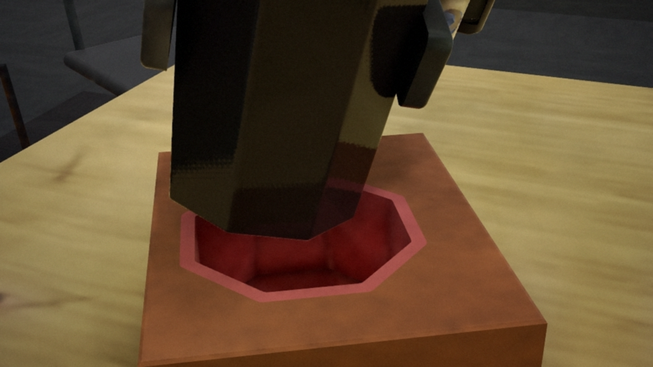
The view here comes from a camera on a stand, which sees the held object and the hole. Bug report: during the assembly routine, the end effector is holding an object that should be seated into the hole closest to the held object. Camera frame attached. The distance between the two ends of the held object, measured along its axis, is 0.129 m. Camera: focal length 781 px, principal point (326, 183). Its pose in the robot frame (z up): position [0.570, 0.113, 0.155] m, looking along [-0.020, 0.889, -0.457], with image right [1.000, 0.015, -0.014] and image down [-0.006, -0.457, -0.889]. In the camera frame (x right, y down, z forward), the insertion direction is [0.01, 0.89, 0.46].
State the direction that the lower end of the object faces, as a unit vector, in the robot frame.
[-0.21, -0.03, -0.98]
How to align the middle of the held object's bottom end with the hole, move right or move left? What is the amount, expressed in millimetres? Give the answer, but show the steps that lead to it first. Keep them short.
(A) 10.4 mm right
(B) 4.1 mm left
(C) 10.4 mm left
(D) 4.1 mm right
Lower end at (260, 192), hole at (299, 228)
Gap along the axis ≈ 8.1 mm
Pushed straight in, it lands at (262, 217)
Its miss has a component of 37.0 px left
Scale that way ≈ 3.55 px/mm
Offset = 37.0 / 3.55 = 10.4 mm
Answer: A
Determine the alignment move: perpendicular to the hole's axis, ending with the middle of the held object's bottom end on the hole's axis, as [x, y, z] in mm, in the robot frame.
[11.0, -6.5, 0.0]
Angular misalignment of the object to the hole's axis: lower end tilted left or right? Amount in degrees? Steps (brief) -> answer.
Lower end at (260, 192)
50 mm back along its center line: (292, 19)
If it were straight, that would be at (250, 17)
The difference has a component of 42.2 px right
At about 3.96 px/mm, that's 42.2 / 3.96 = 10.7 mm
Its rear end leans asin(10.7 / 50) = 12° that way, so its lower end points left
Answer: Left, 12°
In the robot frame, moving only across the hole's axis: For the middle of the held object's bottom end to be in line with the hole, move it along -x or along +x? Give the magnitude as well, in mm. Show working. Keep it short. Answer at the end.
Move right ≈ 10.4 mm, along [1.00, 0.09, 0.00]
Move to the far side ≈ -7.4 mm, along [-0.09, 1.00, 0.00]
x: 10.4 × 1.0 + -7.4 × -0.09 = 11.1 mm
Answer: +x, 11.1 mm
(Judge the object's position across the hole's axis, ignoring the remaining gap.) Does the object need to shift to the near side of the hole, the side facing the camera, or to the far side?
near
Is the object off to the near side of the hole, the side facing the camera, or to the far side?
far
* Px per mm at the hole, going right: 3.6
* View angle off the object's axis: 63°
